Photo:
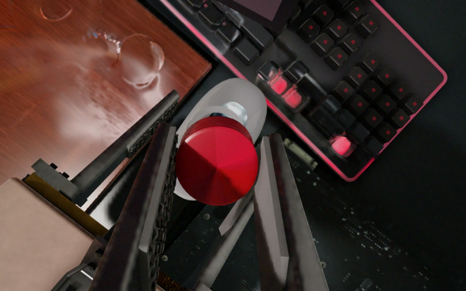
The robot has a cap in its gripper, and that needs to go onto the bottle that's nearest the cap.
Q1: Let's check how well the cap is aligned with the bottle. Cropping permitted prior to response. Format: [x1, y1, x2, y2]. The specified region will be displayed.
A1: [130, 60, 310, 240]
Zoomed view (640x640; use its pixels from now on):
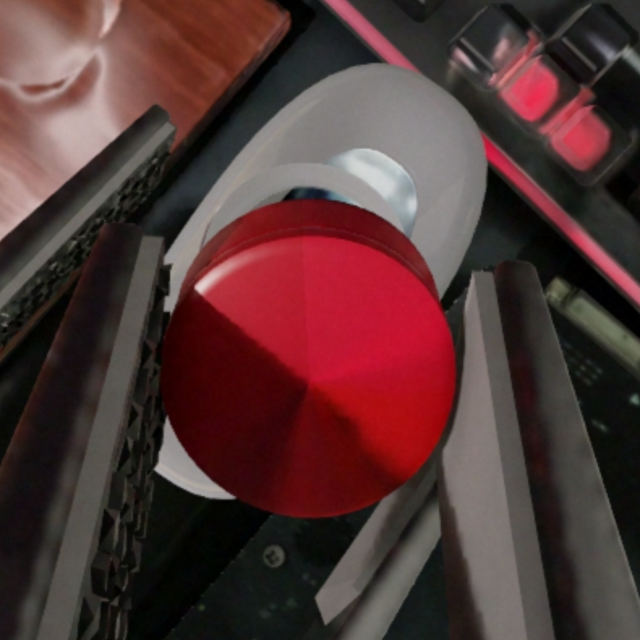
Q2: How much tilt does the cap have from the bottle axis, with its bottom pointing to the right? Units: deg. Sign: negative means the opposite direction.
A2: +0.8
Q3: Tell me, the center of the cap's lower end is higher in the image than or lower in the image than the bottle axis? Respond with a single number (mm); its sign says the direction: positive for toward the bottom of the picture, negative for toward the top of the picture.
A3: +7.4
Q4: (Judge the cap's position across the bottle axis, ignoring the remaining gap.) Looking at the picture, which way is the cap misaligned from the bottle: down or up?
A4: Down
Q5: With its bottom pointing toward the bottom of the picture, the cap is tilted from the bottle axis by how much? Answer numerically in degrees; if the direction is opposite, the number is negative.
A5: -16.1
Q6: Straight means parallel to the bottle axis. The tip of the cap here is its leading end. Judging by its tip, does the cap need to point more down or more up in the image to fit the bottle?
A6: down
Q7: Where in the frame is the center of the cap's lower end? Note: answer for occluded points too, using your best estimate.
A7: (310, 329)
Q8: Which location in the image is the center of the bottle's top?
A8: (306, 267)
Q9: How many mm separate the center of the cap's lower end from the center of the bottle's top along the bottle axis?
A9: Unclear when looking along the axis: about 1 to 16 mm. A look from the side would help.
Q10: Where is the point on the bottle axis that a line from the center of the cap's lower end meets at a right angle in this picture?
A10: (306, 264)
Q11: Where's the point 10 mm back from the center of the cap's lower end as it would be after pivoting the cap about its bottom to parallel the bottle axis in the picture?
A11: (311, 331)
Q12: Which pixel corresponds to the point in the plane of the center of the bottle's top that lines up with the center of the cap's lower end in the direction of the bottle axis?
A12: (309, 328)
